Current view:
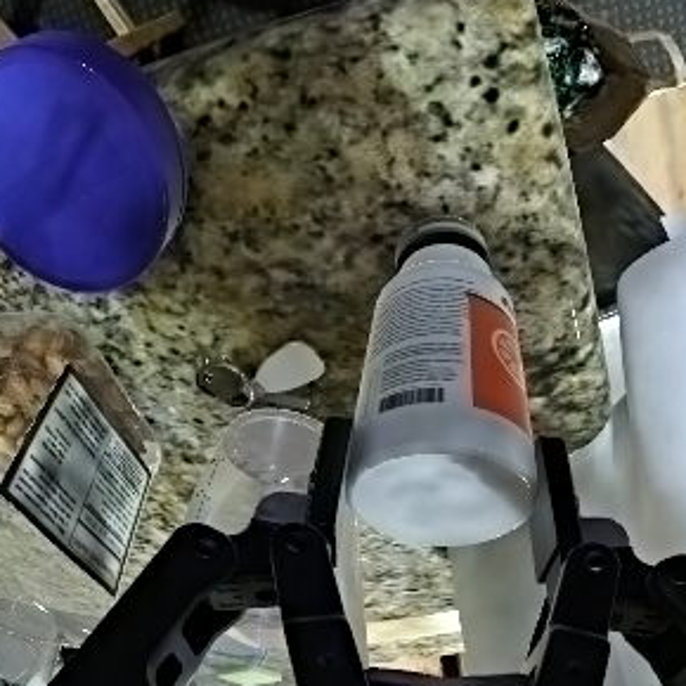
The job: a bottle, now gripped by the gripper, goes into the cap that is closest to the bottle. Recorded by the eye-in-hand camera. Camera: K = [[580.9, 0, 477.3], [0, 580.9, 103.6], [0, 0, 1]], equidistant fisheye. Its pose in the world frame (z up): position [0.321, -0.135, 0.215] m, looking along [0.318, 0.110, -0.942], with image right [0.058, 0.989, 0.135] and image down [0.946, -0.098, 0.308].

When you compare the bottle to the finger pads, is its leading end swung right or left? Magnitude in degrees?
0.4° left
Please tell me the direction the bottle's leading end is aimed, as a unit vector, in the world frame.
[0.02, 0.10, -0.99]
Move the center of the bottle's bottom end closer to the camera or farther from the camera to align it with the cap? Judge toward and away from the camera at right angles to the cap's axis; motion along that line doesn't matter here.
Farther
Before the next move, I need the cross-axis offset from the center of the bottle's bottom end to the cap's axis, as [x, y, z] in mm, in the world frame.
[3.2, 0.1, 0.0]
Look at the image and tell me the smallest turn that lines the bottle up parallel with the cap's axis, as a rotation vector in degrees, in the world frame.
[-6, 1, 0]
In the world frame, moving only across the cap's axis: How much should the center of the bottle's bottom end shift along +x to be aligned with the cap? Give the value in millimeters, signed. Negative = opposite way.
3.2
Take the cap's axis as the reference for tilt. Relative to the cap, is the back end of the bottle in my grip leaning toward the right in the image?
No
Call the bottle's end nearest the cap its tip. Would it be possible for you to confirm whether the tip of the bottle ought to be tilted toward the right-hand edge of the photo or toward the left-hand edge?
It ought to be tilted toward the left-hand edge.
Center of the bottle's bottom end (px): (445, 283)
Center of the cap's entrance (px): (443, 271)
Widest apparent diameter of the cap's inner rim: 89 px
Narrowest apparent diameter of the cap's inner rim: 72 px
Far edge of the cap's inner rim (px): (449, 306)
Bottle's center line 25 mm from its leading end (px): (444, 322)
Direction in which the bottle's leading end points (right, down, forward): [-0.03, -0.30, 0.95]
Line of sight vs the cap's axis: 34.8°
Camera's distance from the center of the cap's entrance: 24.4 cm
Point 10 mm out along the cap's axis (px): (445, 285)
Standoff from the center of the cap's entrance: 12.7 mm
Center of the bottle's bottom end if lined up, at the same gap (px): (446, 289)
